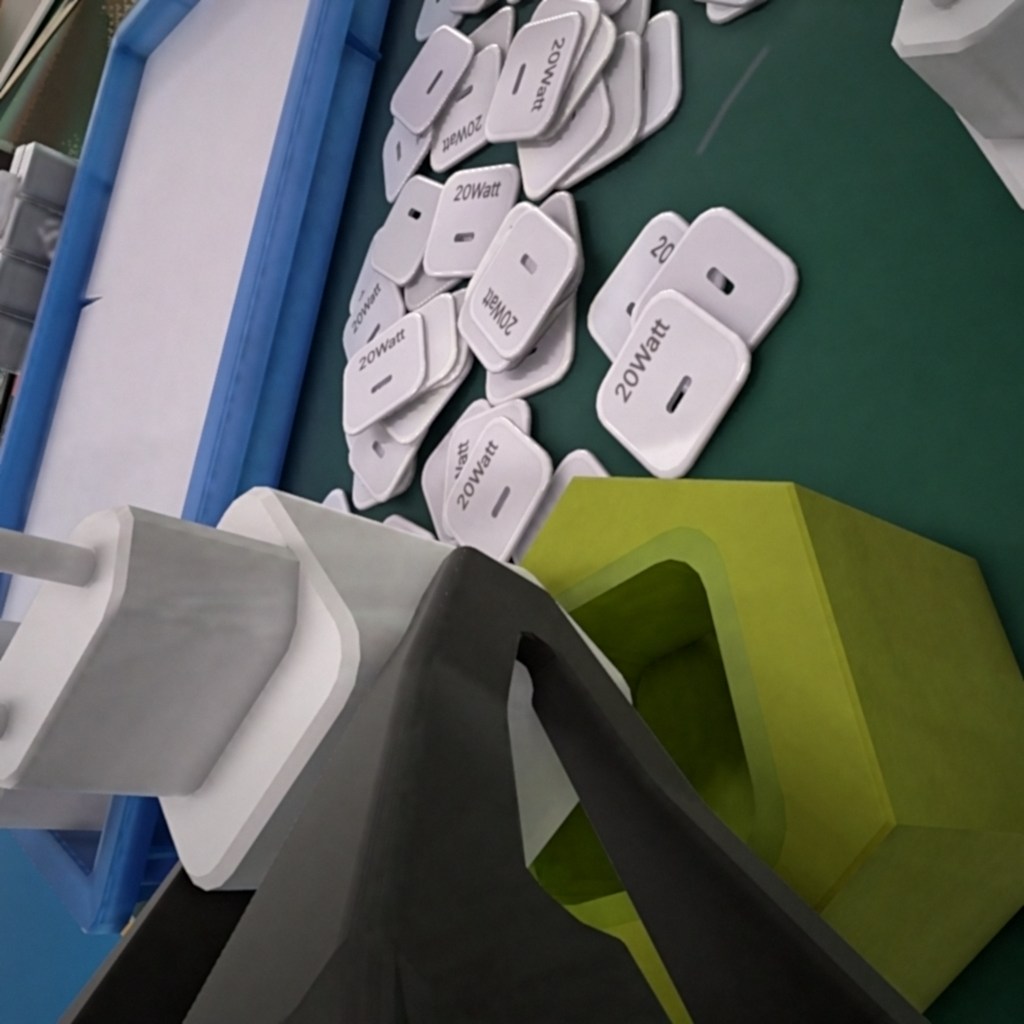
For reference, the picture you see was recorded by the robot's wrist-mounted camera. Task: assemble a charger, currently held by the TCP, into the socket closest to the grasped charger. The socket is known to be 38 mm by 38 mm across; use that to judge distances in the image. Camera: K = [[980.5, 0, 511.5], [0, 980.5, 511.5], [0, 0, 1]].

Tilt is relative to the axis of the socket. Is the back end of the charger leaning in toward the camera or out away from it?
toward
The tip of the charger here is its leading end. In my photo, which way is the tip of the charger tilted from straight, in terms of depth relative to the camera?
Away from the camera
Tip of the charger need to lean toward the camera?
Yes
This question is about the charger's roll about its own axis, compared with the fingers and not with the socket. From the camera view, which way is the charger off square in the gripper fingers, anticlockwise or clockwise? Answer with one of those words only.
anticlockwise
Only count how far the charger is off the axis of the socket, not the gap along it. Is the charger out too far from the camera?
Yes
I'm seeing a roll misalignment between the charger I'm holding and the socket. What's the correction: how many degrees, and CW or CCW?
31° CW
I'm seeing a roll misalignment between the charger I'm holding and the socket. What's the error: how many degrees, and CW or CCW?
31° CCW
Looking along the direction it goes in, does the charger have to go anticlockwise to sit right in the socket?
No
